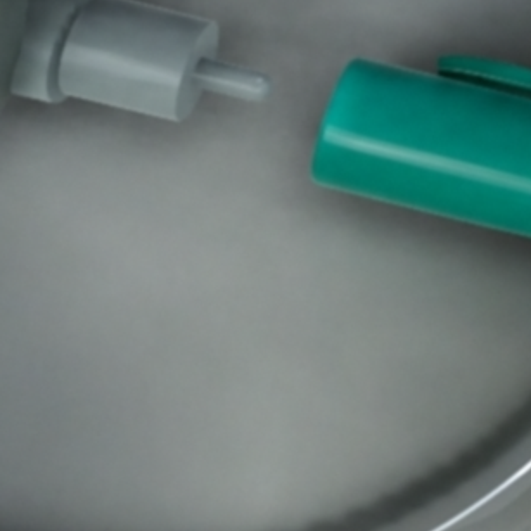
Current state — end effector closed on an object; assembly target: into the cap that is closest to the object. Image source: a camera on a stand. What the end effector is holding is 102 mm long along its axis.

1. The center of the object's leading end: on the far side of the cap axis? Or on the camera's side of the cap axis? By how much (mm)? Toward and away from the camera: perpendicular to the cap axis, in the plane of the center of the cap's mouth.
1.4 mm to the camera's side
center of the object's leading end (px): (272, 89)
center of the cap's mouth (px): (334, 118)
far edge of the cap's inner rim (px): (341, 120)
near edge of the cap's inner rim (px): (325, 116)
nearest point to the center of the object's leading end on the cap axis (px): (270, 102)
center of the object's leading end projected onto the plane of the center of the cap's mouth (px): (336, 105)
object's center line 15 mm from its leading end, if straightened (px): (100, 46)
